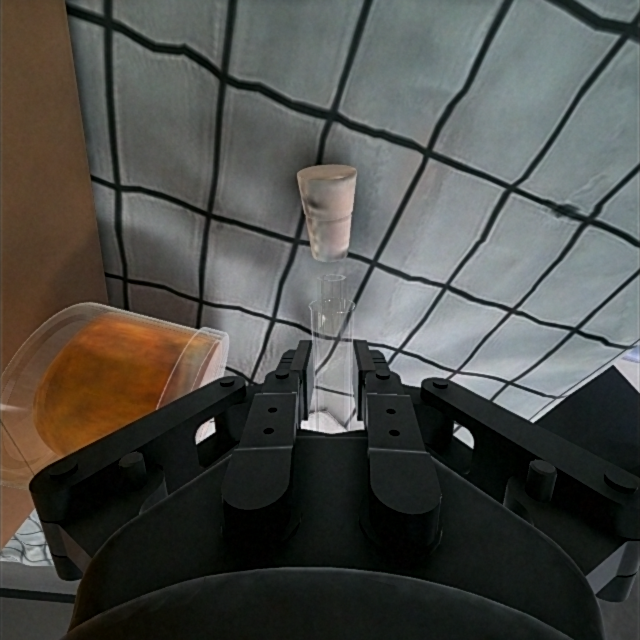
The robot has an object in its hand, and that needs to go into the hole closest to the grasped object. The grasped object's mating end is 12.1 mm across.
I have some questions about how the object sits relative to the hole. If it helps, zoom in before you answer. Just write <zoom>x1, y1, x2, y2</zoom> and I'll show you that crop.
<zoom>230, 220, 400, 390</zoom>
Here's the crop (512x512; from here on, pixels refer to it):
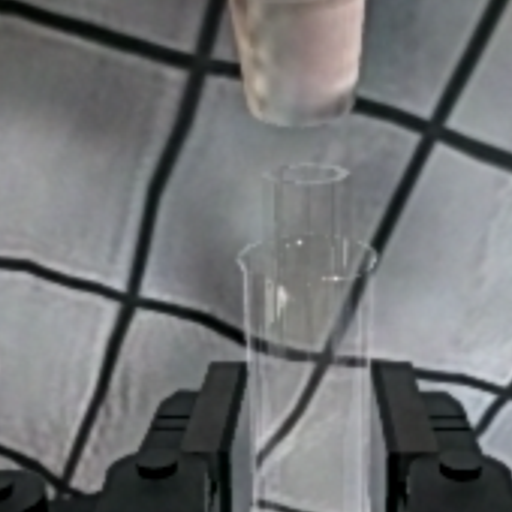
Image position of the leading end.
(305, 173)
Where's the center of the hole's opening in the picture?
(301, 102)
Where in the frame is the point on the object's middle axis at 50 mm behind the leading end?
(311, 473)
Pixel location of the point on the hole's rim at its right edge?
(350, 100)
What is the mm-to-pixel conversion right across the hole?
7.3
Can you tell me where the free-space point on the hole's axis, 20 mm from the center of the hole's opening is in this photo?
(306, 224)
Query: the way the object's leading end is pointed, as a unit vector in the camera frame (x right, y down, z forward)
[-0.03, -0.93, -0.36]
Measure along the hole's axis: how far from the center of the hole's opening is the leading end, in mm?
11.3 mm
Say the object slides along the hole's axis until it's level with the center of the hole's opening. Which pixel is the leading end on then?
(303, 102)
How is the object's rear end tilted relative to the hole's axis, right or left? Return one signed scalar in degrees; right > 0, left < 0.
-1
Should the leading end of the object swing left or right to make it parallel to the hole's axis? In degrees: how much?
Left, 1°
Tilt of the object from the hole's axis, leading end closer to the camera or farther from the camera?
Farther
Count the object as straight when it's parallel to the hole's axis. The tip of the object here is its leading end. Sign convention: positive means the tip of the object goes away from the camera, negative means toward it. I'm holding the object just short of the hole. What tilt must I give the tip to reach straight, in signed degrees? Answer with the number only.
-17
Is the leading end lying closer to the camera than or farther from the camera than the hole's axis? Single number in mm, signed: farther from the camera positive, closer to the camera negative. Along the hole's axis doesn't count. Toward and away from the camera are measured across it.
0.1
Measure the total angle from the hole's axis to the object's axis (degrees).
17°
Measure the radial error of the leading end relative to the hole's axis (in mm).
0.2 mm
